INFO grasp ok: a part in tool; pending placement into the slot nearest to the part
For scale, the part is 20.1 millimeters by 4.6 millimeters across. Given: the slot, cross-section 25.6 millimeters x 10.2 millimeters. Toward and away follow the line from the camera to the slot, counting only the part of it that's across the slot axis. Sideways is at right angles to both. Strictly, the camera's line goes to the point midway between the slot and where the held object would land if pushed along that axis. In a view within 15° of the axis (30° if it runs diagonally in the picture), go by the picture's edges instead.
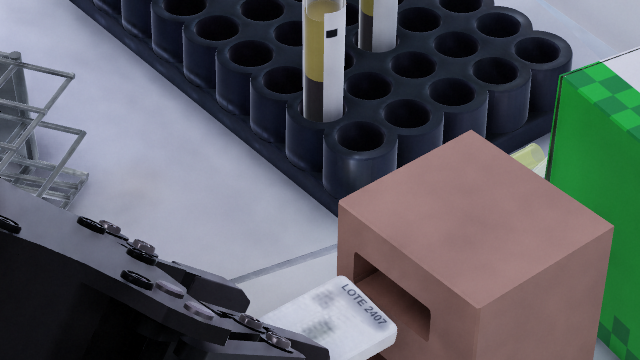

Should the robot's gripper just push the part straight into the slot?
Not yet. Turn the part 8° counterclockwise, as seen from its tail end. Then slide it straight in.
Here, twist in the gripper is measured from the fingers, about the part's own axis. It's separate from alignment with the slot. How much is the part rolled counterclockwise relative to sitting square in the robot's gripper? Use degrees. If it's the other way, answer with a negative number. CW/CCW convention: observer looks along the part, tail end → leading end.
-15
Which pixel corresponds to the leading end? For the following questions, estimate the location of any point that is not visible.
x=370, y=306
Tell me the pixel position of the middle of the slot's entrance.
x=391, y=296
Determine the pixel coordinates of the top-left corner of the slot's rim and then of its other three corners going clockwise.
x=354, y=250, x=431, y=310, x=428, y=343, x=353, y=283
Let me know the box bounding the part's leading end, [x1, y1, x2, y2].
[340, 272, 401, 342]
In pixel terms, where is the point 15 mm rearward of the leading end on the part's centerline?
x=319, y=335
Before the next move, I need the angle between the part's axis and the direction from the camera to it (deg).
58°
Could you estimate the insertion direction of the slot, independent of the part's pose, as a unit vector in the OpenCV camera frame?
[0.76, -0.40, 0.51]
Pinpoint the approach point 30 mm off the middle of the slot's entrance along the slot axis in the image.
x=287, y=356
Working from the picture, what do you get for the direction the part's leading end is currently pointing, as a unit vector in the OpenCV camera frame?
[0.76, -0.37, 0.53]
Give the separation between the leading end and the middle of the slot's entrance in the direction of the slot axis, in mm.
5.8 mm
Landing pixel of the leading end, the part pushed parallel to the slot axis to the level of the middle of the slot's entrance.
x=389, y=295
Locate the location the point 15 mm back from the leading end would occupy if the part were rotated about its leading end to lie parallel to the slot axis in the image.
x=318, y=336
